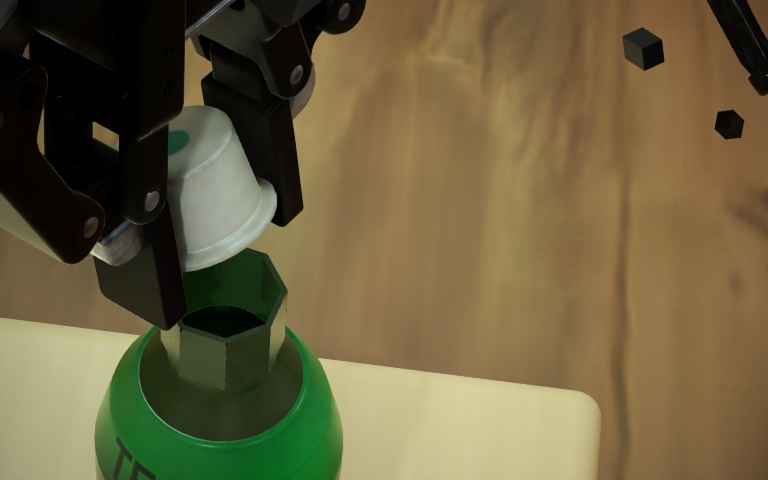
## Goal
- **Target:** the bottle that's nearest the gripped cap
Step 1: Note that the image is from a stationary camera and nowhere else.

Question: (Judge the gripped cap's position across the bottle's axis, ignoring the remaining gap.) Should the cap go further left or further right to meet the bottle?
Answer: right
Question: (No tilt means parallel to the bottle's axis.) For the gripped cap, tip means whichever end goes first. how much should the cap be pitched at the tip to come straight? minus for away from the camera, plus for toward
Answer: -18.0°
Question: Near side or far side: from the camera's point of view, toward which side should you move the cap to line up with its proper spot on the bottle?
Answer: Near side
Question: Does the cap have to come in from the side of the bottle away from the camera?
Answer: Yes
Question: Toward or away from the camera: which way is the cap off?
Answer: Away from the camera
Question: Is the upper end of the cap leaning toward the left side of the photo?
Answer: Yes
